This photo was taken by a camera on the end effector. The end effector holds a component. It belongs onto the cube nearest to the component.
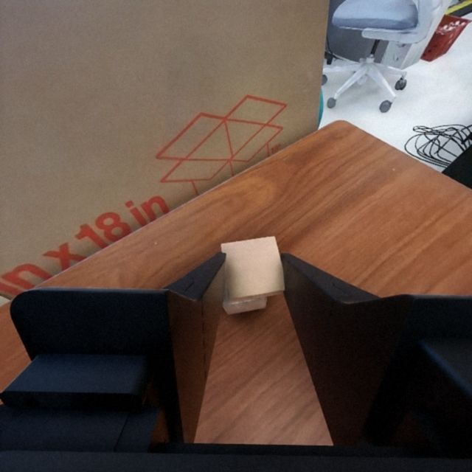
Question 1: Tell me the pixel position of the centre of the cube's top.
(241, 280)
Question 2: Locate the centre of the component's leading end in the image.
(250, 272)
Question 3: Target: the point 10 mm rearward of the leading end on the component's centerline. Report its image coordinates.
(252, 268)
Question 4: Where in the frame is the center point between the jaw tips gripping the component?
(249, 262)
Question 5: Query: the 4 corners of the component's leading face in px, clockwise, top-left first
(221, 253), (270, 245), (281, 294), (229, 303)
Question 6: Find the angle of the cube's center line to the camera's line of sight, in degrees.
18°
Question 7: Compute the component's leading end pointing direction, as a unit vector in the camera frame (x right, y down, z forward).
[-0.01, 0.39, 0.92]
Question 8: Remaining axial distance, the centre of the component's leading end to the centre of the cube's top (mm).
19.3 mm
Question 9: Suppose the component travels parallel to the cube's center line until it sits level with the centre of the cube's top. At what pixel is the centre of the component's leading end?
(250, 283)
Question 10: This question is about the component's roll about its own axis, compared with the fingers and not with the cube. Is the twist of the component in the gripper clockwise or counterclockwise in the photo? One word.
counterclockwise
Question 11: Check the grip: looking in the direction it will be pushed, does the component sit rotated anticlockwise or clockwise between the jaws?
It sits rotated anticlockwise between the jaws.
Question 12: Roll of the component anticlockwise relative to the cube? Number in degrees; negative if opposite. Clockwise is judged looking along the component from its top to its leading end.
1
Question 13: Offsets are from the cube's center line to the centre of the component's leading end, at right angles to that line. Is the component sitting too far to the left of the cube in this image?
No
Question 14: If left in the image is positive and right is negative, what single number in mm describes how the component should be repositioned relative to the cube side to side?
+6.1 mm
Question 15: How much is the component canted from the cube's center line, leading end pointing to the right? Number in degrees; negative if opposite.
-4
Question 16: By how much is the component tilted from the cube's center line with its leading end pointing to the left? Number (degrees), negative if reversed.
4
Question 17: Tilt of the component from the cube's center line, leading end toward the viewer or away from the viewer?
away
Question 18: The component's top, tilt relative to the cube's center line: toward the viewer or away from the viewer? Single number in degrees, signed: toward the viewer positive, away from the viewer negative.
7
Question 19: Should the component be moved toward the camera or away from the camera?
away from the camera
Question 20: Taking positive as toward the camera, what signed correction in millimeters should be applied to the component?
-2.6 mm
